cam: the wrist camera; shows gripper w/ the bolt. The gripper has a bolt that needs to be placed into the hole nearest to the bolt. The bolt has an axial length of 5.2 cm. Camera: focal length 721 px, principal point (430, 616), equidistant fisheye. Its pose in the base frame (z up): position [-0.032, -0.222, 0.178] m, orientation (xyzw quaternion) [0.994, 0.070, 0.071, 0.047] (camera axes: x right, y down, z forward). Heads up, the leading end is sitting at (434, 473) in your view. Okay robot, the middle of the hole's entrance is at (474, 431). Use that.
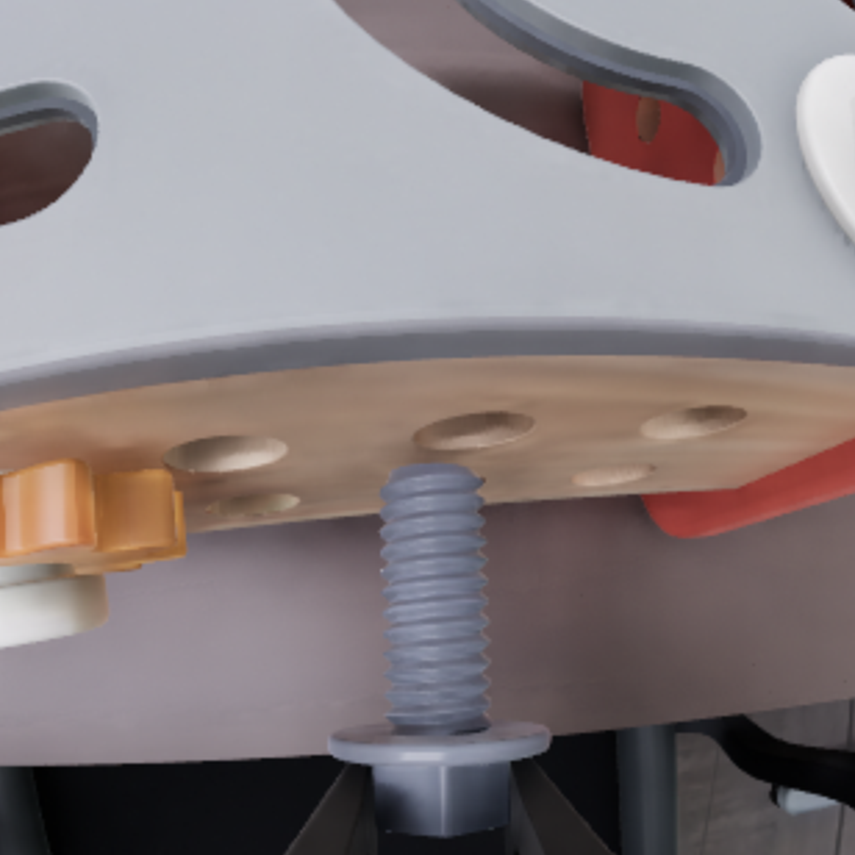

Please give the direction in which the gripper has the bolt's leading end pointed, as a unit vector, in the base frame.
[-0.15, 0.98, -0.15]
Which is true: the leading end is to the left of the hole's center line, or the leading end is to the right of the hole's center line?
Left
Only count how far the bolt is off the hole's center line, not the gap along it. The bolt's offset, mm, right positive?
-6.6 mm
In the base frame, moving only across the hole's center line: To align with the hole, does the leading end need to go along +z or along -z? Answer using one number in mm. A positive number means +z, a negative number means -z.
9.2
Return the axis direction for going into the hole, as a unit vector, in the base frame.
[-0.24, 0.96, -0.16]
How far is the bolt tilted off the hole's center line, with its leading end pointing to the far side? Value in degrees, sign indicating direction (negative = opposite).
1
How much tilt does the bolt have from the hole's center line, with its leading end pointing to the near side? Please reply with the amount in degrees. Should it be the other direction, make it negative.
-1
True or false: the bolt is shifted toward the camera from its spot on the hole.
False
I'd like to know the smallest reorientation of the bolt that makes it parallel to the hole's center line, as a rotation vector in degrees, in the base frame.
[-1, 1, 5]
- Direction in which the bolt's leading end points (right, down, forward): [-0.03, -1.00, 0.05]
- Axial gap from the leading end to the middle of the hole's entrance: 3.3 mm
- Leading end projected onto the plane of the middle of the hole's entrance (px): (431, 452)
